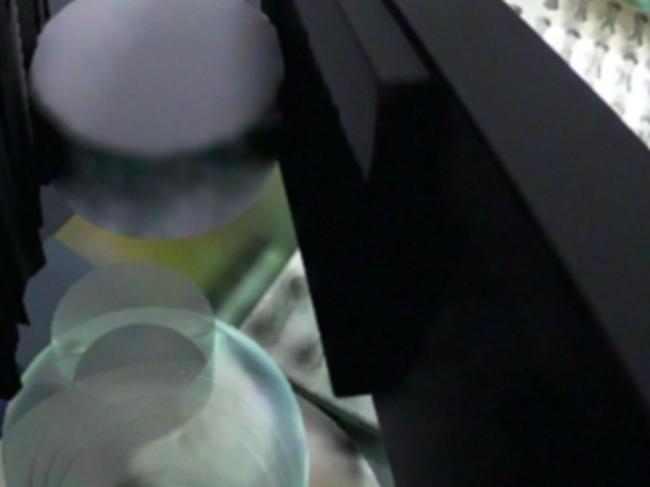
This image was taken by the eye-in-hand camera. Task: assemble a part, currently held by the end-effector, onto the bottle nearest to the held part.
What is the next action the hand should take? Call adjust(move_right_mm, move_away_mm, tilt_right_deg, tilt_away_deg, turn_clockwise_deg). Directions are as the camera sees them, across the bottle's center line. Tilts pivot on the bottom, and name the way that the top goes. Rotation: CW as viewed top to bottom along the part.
adjust(-5.6, -6.5, 0, 1, 0)
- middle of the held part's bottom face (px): x=160, y=146
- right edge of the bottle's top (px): x=215, y=320
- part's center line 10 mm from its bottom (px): x=157, y=81
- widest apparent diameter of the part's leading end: 232 px
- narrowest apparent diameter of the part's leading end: 182 px
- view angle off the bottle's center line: 26.2°
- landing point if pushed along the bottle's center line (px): x=169, y=284
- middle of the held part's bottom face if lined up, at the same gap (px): x=112, y=200
